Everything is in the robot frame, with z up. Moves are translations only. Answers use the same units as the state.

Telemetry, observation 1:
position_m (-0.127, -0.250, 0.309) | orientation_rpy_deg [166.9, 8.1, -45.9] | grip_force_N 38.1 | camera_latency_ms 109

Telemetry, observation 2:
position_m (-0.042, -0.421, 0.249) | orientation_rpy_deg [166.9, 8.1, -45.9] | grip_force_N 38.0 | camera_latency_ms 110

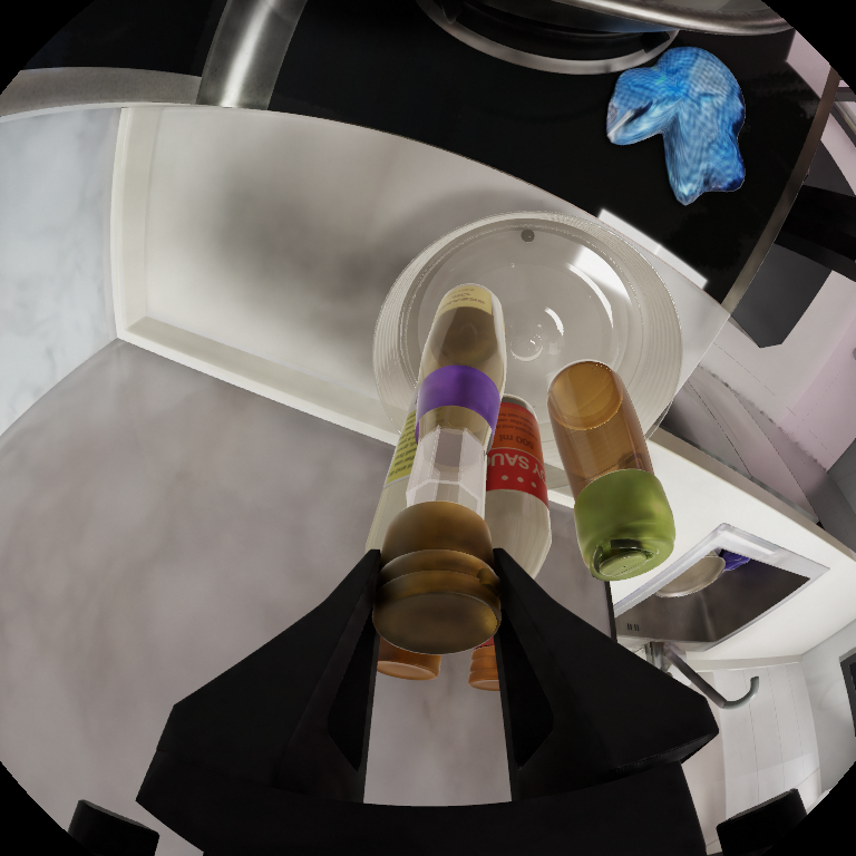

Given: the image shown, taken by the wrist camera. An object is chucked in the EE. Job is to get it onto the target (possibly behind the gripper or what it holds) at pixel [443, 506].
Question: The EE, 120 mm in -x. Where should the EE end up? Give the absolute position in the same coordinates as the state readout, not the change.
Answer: (-0.162, -0.421, 0.249)
